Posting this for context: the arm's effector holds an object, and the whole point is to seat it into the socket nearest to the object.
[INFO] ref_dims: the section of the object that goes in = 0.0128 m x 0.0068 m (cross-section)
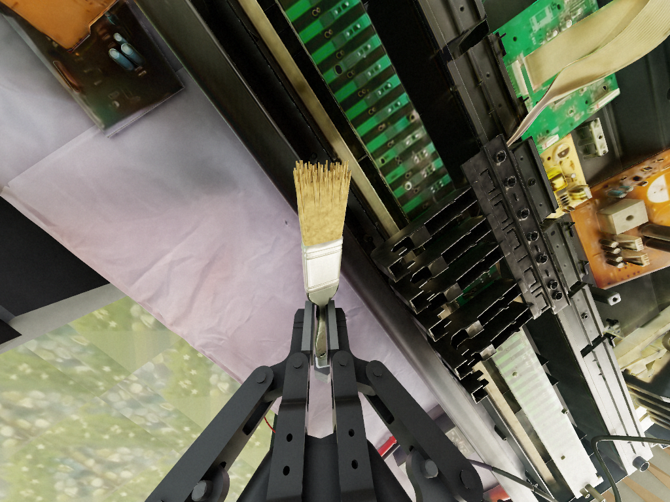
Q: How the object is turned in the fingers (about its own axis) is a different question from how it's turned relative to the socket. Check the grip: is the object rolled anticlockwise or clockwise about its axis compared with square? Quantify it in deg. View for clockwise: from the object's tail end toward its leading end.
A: anticlockwise, 22 degrees
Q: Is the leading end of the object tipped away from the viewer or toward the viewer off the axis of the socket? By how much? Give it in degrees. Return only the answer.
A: toward, 1 degree
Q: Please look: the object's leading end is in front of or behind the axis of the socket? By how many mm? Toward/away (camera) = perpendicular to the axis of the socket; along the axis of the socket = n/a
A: behind, 0.9 mm
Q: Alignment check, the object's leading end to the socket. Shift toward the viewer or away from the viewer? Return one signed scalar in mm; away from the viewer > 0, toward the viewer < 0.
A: -0.9
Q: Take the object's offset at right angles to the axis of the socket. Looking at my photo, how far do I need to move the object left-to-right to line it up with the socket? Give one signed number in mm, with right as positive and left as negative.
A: +4.1 mm
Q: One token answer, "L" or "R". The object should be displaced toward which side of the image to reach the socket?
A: R
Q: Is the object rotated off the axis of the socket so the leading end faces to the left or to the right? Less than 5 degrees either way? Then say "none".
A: none
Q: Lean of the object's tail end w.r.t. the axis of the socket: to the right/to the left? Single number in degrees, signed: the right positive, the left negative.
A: 1
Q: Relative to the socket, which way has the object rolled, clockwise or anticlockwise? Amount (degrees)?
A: anticlockwise, 15 degrees
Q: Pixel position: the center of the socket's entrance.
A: (325, 360)
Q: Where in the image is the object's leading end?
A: (321, 356)
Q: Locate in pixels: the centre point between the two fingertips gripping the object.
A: (319, 315)
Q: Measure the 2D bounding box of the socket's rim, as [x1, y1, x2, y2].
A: [317, 353, 334, 367]
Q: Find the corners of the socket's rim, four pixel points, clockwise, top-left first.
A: (317, 356), (332, 353), (334, 364), (318, 367)
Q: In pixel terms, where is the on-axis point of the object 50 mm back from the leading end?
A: (321, 330)
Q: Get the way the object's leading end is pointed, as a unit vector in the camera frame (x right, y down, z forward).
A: [-0.04, 0.78, 0.62]
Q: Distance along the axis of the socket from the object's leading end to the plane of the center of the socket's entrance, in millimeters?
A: 7.1 mm
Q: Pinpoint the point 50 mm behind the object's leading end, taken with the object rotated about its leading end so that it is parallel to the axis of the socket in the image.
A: (320, 330)
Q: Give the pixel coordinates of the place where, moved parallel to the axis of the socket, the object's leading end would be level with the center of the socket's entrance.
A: (321, 359)
